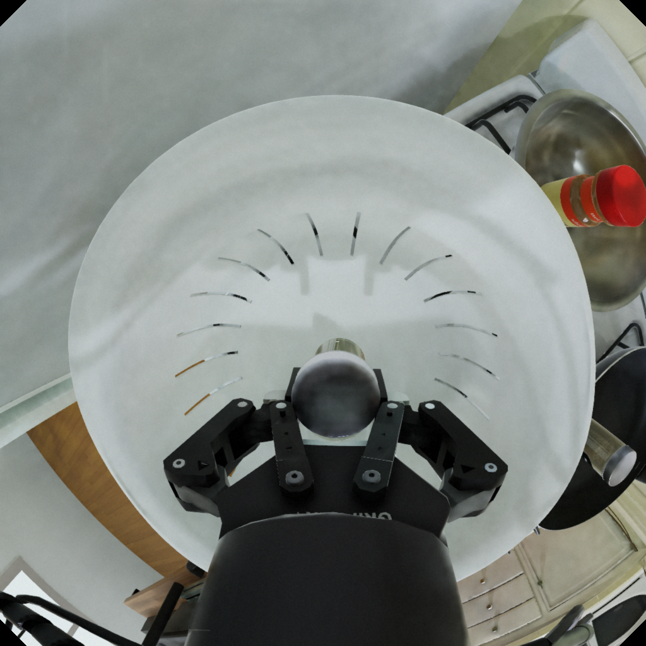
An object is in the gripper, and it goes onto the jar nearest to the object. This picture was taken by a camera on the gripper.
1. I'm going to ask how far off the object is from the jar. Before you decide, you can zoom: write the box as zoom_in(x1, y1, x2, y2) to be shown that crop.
zoom_in(250, 280, 440, 470)
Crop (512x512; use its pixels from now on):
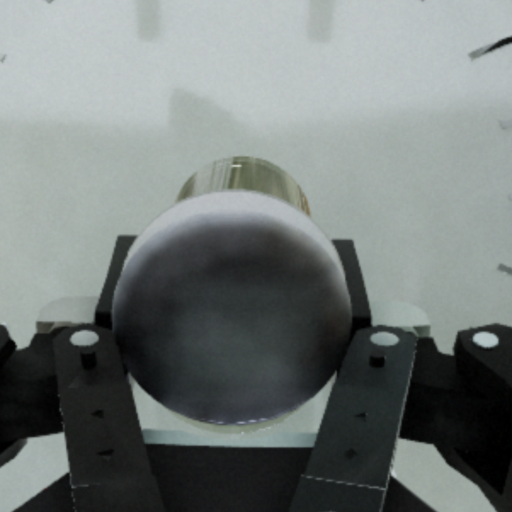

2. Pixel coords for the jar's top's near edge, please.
(237, 275)

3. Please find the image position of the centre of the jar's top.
(231, 359)

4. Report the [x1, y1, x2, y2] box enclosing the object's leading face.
[120, 187, 345, 394]

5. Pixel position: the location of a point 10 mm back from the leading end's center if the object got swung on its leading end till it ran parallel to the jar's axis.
(231, 318)

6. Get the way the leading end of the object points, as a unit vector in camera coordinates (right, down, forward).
[0.06, -0.18, 0.98]

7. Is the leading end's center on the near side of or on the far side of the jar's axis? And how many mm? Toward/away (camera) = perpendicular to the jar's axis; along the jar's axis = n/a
Near side, 16.2 mm

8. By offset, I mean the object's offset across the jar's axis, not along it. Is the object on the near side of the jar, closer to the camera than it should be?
Yes

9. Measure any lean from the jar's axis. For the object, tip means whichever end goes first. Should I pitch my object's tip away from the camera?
No.

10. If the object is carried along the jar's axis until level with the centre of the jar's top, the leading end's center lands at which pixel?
(233, 289)

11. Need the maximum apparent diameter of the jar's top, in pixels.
184 px

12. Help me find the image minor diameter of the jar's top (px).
158 px

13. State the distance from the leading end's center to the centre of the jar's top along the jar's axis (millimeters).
3.5 mm

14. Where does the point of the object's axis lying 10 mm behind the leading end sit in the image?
(231, 317)

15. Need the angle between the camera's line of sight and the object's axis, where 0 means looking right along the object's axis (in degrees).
23.0°

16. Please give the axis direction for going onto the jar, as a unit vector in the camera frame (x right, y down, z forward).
[0.07, -0.20, 0.98]
